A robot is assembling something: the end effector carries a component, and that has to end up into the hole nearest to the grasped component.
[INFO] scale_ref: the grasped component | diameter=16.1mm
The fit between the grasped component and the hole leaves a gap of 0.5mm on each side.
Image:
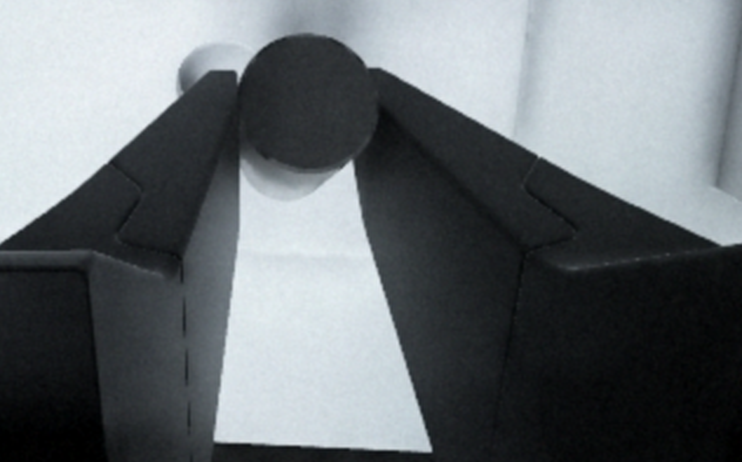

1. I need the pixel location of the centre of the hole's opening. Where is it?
(222, 85)
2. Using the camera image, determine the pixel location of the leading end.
(284, 153)
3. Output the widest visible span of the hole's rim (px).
93
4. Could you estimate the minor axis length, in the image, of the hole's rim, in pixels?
89
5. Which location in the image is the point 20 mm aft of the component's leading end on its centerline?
(291, 137)
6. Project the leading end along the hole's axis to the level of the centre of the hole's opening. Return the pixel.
(280, 133)
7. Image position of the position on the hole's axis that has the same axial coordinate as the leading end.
(222, 101)
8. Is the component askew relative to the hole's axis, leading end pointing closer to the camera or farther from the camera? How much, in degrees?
27° farther
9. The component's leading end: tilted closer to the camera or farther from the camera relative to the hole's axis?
farther
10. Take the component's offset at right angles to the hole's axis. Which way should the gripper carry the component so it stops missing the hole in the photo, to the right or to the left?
It should carry it to the left.
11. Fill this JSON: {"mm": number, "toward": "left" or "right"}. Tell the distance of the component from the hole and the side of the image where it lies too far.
{"mm": 9.6, "toward": "right"}
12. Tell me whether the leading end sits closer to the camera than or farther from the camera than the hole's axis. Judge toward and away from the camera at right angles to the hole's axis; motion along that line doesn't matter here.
farther
